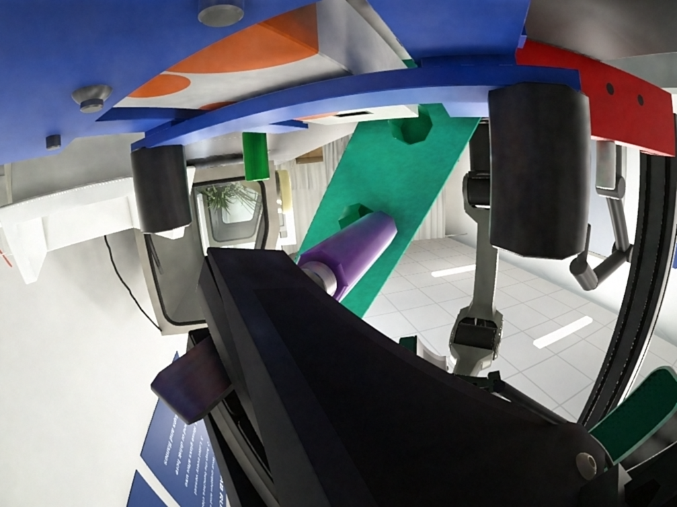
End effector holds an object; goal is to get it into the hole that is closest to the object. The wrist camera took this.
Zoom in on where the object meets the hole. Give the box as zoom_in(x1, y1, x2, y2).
zoom_in(300, 160, 450, 310)
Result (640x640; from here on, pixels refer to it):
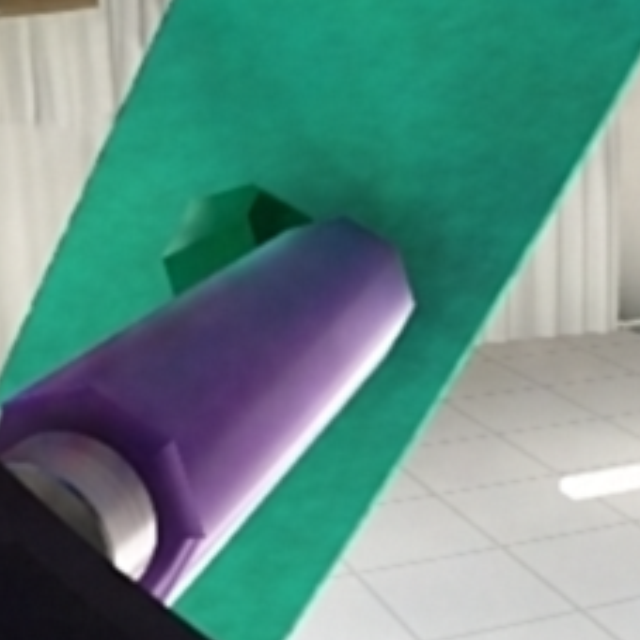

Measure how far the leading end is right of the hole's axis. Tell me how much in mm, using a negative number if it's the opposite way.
13

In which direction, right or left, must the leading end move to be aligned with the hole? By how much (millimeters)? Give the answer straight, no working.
Left, 13 mm

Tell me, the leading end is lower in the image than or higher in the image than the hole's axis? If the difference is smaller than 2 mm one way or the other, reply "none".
none
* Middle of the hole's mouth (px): (245, 271)
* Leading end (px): (339, 289)
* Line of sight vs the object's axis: 19.3 degrees
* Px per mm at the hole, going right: 7.4
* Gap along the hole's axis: 3 mm
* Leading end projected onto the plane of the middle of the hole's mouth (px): (345, 285)
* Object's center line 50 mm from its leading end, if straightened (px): (202, 408)
